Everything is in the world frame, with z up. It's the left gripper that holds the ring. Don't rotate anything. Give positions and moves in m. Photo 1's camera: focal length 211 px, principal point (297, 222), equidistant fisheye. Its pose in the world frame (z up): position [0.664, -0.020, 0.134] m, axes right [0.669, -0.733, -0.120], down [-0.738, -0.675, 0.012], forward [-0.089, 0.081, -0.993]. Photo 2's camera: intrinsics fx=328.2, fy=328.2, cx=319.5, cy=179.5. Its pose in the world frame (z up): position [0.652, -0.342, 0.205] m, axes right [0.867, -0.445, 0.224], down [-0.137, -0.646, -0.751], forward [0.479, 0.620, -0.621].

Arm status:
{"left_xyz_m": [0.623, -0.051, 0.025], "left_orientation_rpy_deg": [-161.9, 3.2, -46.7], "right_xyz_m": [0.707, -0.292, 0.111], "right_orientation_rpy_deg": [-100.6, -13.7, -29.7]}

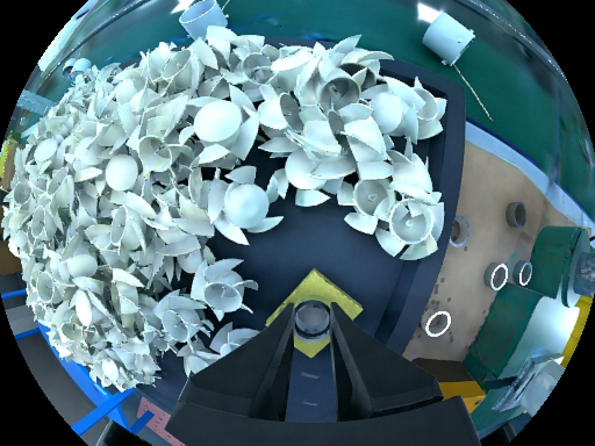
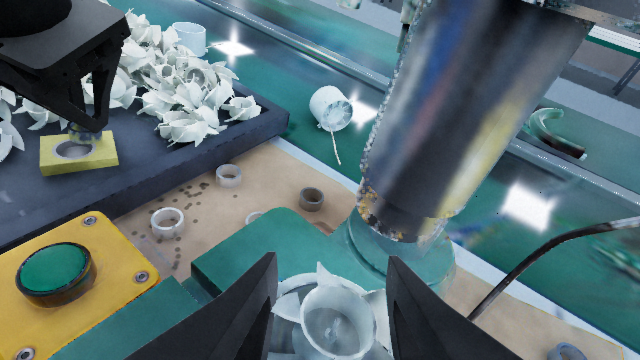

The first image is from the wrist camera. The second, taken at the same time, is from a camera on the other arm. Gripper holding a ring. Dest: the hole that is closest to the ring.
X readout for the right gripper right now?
0.707 m
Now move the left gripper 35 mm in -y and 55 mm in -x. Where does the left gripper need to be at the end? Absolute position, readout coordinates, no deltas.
[0.568, -0.086, 0.025]
